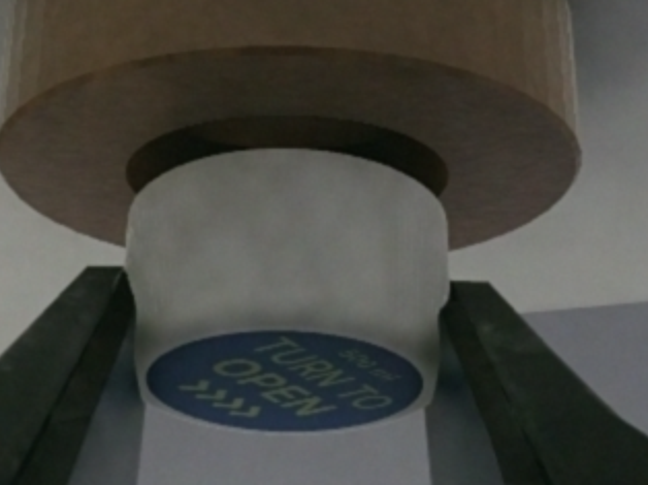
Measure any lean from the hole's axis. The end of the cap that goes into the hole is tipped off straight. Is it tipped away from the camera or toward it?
away
